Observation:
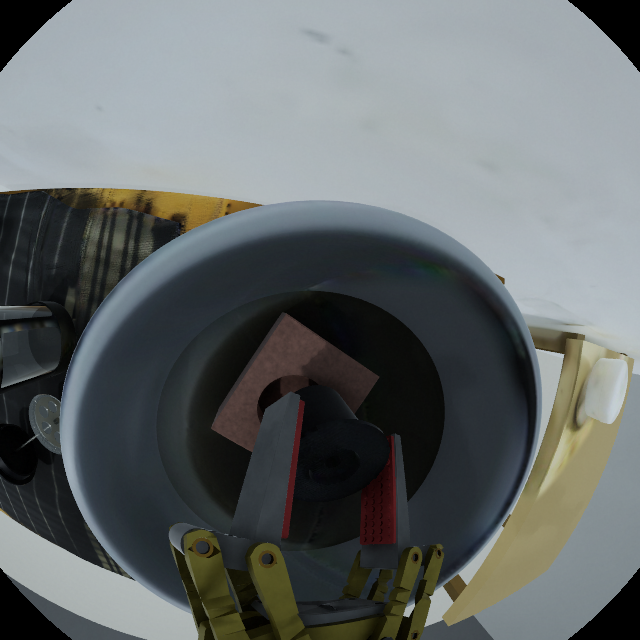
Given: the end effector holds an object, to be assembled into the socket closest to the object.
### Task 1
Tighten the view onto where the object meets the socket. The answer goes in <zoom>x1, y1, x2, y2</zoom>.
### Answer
<zoom>230, 340, 400, 510</zoom>
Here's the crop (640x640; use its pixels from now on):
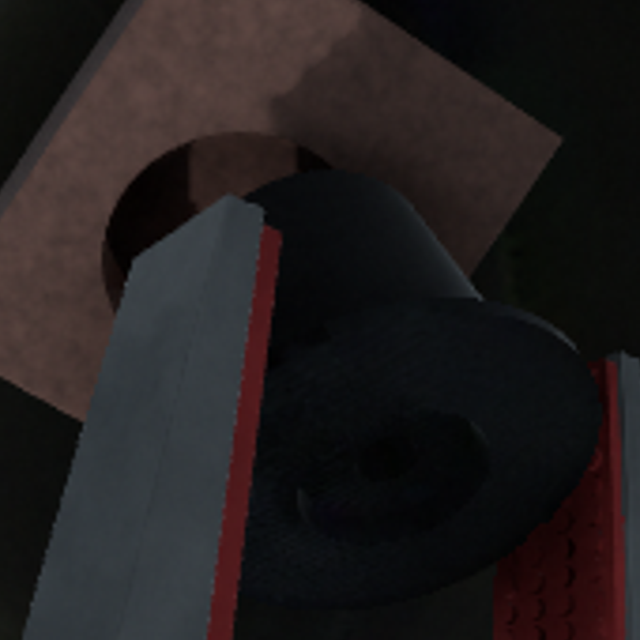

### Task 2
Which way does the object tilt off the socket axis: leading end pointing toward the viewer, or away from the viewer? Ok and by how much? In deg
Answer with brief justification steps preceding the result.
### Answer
Leading end at [312, 270]
30 mm back along its center line: [364, 402]
If it were straight, that would be at [355, 354]
The difference has a component of 51.4 px away from the viewer
At about 6.6 px/mm, that's 51.4 / 6.6 = 7.8 mm
Its tail end leans asin(7.8 / 30) = 15° that way, so its leading end points toward the viewer
Answer: 15 deg toward

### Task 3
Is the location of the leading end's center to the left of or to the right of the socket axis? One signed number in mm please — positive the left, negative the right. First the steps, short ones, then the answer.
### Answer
Leading end at [312, 270], socket at [238, 262]
Gap along the axis ≈ 7.0 mm
Pushed straight in, it lands at [304, 255]
Its miss has a component of 64.4 px to the right
Scale that way ≈ 6.31 px/mm
Offset = 64.4 / 6.31 = 10.2 mm
Answer: -10.2
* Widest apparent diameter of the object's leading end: 238 px
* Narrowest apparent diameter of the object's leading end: 184 px
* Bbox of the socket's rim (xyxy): [102, 132, 370, 381]
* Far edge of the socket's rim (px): [284, 371]
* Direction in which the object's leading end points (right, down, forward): [-0.24, -0.30, 0.92]
